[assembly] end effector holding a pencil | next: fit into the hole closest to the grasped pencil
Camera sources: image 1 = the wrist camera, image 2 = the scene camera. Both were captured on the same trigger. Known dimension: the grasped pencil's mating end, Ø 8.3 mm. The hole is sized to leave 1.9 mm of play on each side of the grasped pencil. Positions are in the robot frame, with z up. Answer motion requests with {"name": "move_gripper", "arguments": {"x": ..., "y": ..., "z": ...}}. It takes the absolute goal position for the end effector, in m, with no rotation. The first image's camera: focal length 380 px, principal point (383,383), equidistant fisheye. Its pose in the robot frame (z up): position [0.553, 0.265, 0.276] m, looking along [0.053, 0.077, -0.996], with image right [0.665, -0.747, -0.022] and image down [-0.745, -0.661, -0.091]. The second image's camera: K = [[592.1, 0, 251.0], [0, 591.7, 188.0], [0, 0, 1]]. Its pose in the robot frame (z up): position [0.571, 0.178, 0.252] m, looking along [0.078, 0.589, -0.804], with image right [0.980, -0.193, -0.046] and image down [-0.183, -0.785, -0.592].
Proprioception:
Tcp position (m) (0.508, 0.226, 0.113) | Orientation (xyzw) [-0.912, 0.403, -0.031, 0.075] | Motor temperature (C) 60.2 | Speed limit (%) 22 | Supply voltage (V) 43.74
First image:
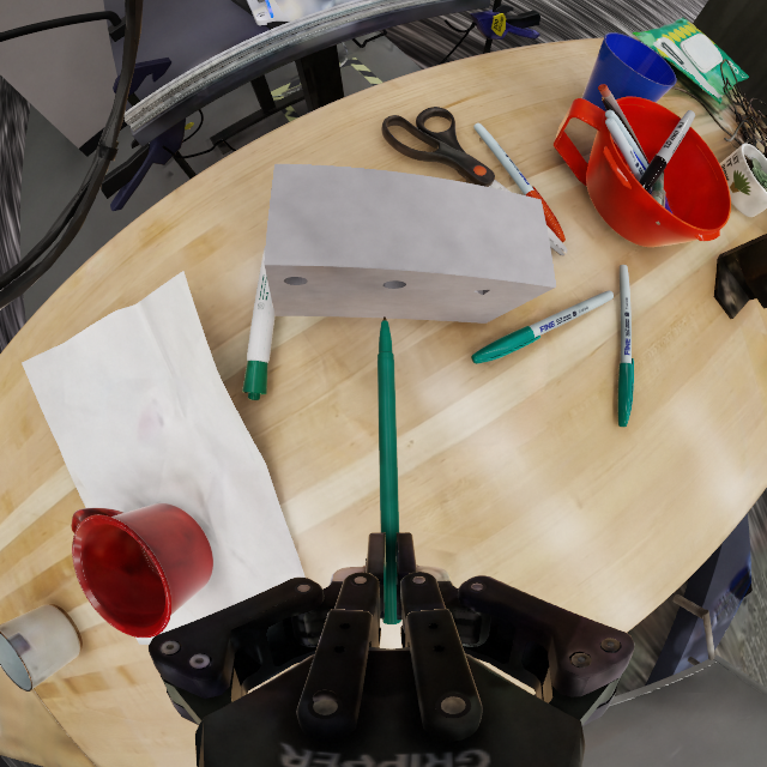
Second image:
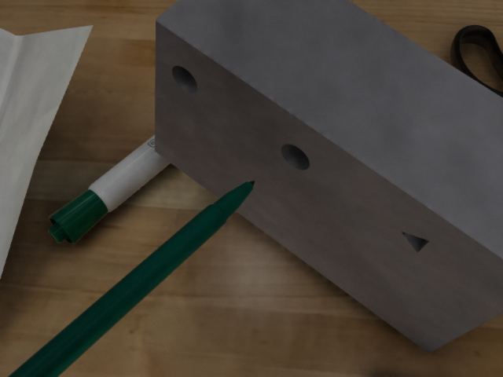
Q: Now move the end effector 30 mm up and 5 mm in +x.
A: {"name": "move_gripper", "arguments": {"x": 0.513, "y": 0.226, "z": 0.143}}

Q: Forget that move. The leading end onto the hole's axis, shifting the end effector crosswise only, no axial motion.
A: {"name": "move_gripper", "arguments": {"x": 0.512, "y": 0.222, "z": 0.112}}

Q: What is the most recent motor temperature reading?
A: 60.2 C
